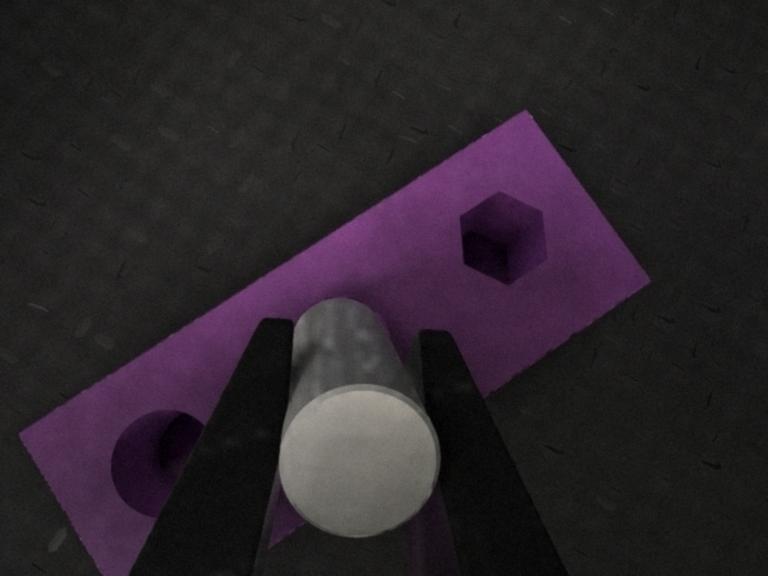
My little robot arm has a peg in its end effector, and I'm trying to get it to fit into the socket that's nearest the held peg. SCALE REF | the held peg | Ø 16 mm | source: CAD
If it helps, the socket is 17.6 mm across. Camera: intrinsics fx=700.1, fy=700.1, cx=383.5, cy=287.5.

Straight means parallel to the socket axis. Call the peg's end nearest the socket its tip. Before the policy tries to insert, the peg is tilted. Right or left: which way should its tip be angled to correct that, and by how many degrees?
Right, 3 degrees
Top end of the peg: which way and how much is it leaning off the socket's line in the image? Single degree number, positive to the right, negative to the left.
3°
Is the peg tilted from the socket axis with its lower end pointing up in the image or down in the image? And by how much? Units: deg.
Up, 18°
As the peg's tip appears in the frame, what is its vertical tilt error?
Tip tilted up
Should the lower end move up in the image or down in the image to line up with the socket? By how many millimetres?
Up, 0.1 mm
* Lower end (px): [339, 344]
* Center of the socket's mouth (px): [340, 346]
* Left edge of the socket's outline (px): [289, 345]
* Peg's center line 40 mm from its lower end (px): [355, 431]
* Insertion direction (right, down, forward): [-0.05, 0.16, 0.99]
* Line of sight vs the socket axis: 5°
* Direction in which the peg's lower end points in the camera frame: [-0.11, -0.16, 0.98]
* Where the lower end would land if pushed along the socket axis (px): [339, 346]
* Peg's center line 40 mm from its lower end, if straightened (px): [334, 315]
